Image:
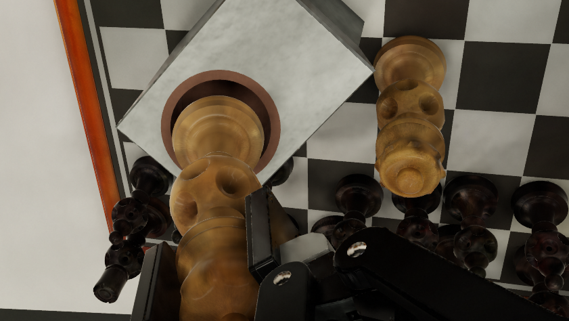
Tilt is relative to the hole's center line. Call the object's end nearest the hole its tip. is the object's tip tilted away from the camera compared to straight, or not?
no
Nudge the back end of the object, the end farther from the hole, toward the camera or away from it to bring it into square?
Toward the camera
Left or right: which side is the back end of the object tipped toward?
Right
